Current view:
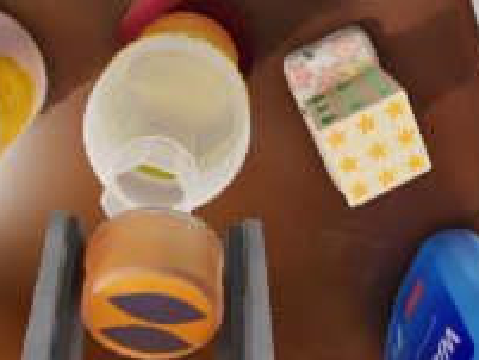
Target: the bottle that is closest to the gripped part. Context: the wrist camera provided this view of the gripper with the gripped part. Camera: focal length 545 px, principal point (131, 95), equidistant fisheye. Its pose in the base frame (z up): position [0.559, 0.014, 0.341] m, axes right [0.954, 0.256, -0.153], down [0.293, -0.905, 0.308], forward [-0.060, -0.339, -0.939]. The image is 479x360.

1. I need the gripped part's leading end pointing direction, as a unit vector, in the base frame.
[-0.10, 0.08, -0.99]

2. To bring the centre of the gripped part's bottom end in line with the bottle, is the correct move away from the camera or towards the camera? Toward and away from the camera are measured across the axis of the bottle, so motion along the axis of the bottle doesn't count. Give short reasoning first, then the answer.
Leading end at (154, 260), bottle at (146, 202)
Gap along the axis ≈ 31.5 mm
Pushed straight on, it lands at (167, 199)
Its miss has a component of 7.8 px towards the camera
Scale that way ≈ 2.9 px/mm
Offset = 7.8 / 2.9 = 2.7 mm
Answer: away

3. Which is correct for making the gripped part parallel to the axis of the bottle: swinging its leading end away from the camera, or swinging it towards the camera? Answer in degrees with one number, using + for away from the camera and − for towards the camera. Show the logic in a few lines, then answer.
Leading end at (154, 260)
10 mm back along its center line: (153, 288)
If it were straight, that would be at (149, 284)
The difference has a component of 3.0 px away from the camera
At about 3.33 px/mm, that's 3.0 / 3.33 = 0.9 mm
Its tail end leans asin(0.9 / 10) = 5° that way, so its leading end points towards the camera
Answer: +5

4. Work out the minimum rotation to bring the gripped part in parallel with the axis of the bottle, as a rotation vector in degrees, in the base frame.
[-5, -6, 0]

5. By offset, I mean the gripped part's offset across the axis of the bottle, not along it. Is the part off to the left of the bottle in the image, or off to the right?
It's off to the right.

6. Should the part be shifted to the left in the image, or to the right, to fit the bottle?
It should be shifted to the left.

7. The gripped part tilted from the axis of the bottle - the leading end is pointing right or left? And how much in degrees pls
6 degrees left

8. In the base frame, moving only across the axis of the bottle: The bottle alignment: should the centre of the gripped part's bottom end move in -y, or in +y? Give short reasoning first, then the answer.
Move right ≈ -5.7 mm, along [1.00, 0.09, 0.00]
Move away from the camera ≈ 2.7 mm, along [0.09, -1.00, 0.00]
y: -5.7 × 0.09 + 2.7 × -1.0 = -3.2 mm
Answer: -y
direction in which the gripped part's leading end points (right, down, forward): [0.07, -0.41, 0.91]
